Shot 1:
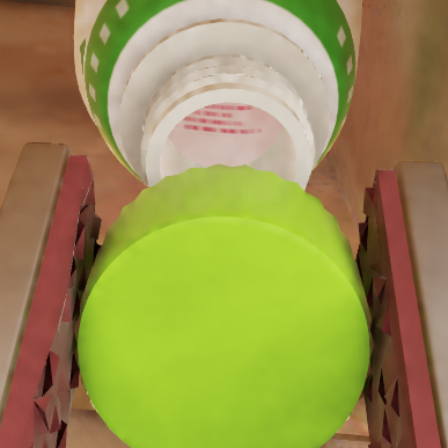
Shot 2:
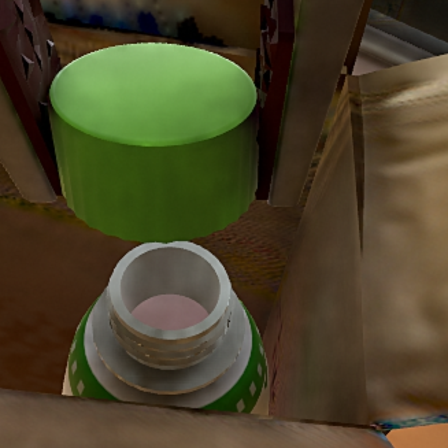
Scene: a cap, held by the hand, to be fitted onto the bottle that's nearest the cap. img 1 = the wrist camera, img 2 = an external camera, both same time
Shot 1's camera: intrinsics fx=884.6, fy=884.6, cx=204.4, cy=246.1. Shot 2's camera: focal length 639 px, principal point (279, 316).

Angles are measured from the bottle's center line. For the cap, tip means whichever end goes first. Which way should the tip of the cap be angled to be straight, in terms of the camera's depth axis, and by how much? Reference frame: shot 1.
Toward the camera, 12°
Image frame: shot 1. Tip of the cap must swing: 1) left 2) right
1
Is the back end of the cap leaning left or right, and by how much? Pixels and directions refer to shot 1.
Left, 2°
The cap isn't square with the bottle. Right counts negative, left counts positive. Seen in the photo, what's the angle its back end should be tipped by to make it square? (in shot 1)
-2°
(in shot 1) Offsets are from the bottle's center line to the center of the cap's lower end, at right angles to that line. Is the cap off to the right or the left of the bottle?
It's off to the left.
